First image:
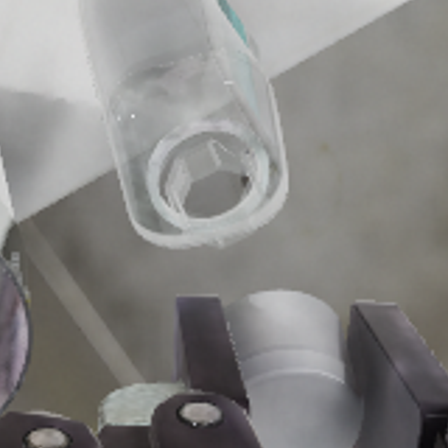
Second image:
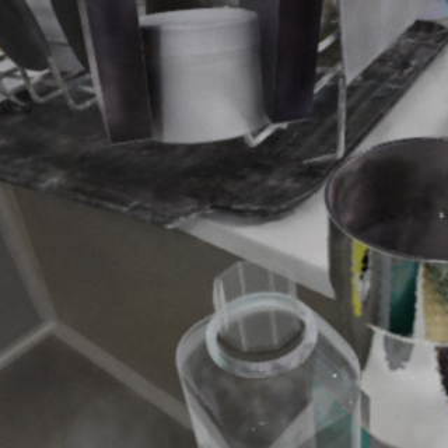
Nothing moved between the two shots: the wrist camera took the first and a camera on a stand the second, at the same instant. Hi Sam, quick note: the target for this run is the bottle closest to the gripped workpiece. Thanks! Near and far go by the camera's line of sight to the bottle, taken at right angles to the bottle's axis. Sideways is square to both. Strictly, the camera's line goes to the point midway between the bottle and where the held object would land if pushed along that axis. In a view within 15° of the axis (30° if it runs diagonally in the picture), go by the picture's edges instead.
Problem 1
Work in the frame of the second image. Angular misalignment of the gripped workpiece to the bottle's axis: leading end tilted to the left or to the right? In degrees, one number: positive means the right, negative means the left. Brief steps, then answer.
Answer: Leading end at (205, 124)
10 mm back along its center line: (198, 69)
If it were straight, that would be at (196, 72)
The difference has a component of 2.5 px to the right
At about 5.74 px/mm, that's 2.5 / 5.74 = 0.4 mm
Its tail end leans asin(0.4 / 10) = 2° that way, so its leading end points to the left
Final answer: -2

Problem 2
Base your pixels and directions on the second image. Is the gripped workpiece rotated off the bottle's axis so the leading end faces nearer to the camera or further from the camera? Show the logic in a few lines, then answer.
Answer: Leading end at (205, 124)
10 mm back along its center line: (198, 69)
If it were straight, that would be at (196, 72)
The difference has a component of 3.6 px further from the camera
At about 2.08 px/mm, that's 3.6 / 2.08 = 1.7 mm
Its tail end leans asin(1.7 / 10) = 10° that way, so its leading end points nearer to the camera
Final answer: nearer

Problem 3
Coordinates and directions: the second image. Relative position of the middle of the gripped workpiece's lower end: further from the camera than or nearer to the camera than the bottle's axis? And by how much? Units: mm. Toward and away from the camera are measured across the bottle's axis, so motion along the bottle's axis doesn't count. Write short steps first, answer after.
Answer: The second image: leading end at (205, 124), bottle at (254, 284)
The first image: leading end at (271, 342), bottle at (220, 206)
Let g be the gap along the axis, d the offset away from the second image's camera, and s the offset to the right in the second image
s ≈ -4.7 mm
In the second image it looks 30.3 mm out along the axis: 0.76 g + 0.64 d + 0.02 s = 30.3
In the first image it looks -1.1 mm across the axis (right is positive): -0.59 d - 0.8 s = -1.1
Solving: g = 33.1 mm, d = 8.2 mm
Final answer: further, 8.2 mm

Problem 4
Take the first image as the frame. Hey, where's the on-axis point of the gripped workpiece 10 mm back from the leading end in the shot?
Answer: (280, 385)

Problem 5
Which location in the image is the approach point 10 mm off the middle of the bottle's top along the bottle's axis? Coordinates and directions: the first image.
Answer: (231, 231)

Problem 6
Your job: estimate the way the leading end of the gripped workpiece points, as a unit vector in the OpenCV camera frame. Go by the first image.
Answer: [0.02, -0.63, 0.77]

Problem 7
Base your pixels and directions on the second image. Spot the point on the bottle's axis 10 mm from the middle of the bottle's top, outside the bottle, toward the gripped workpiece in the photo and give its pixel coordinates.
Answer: (249, 245)

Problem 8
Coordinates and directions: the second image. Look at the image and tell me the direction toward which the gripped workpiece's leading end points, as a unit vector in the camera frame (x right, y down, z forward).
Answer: [0.06, 0.89, 0.46]

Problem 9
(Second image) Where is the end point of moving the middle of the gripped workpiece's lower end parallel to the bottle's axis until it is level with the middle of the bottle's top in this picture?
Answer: (228, 263)

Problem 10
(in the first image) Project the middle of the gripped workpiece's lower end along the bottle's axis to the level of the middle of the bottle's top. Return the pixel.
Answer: (232, 248)

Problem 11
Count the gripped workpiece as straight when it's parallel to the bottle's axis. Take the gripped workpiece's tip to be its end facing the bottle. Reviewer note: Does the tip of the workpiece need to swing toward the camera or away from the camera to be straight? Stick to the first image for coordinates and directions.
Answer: The tip needs to swing 7° away from the camera.

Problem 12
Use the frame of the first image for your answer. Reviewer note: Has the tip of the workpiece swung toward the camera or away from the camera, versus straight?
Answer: The tip has swung 7° toward the camera.
